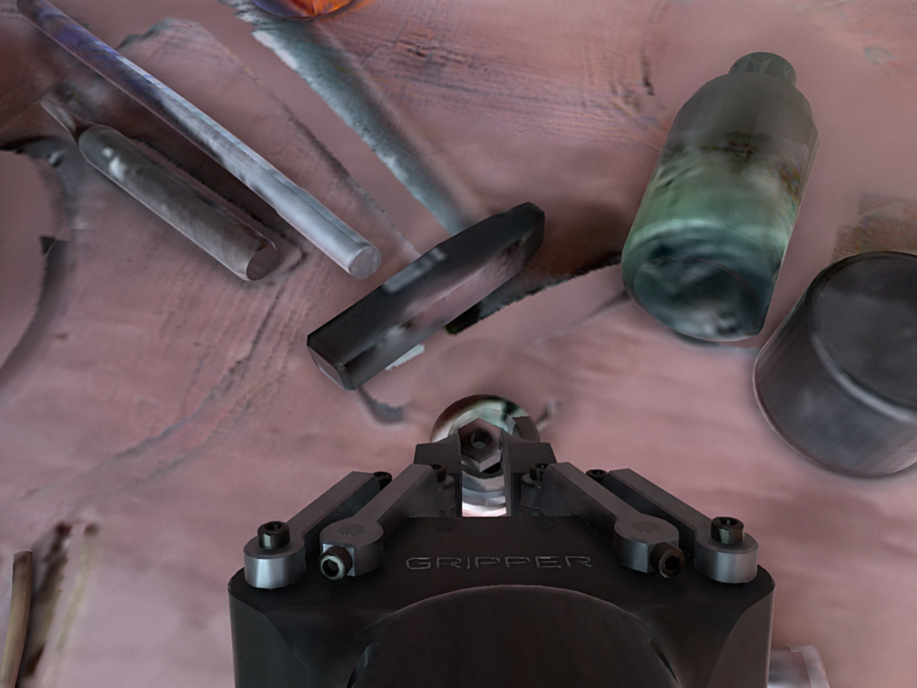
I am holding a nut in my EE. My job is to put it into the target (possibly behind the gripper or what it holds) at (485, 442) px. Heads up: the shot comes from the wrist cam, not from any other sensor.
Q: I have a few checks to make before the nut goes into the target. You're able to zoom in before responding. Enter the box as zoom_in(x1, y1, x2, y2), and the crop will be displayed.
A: zoom_in(400, 370, 580, 550)
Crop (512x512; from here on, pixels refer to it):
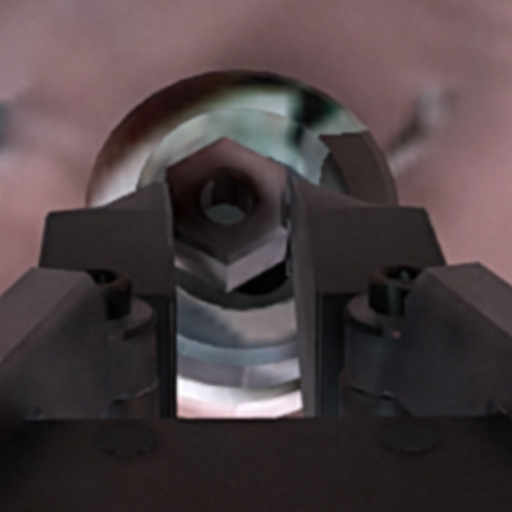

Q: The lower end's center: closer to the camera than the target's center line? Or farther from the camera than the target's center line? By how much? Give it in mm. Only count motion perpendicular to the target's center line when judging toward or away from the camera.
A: closer, 3.1 mm

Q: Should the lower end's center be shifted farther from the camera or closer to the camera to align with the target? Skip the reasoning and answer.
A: farther

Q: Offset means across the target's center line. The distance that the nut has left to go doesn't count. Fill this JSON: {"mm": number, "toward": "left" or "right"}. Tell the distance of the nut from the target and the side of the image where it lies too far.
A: {"mm": 2.0, "toward": "left"}

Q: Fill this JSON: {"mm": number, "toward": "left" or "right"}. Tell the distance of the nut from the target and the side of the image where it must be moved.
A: {"mm": 2.0, "toward": "right"}

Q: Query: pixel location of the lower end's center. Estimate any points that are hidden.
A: (224,230)

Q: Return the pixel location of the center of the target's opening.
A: (242,207)

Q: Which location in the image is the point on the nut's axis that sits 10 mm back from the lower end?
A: (226,197)

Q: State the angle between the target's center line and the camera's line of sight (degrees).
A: 22 degrees

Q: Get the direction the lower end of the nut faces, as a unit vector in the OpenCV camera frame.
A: [0.01, 0.51, 0.86]

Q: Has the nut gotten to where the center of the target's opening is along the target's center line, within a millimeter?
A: yes

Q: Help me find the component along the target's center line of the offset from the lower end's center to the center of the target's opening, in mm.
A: 0.2 mm

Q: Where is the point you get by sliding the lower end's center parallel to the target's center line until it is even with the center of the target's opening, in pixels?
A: (224,230)
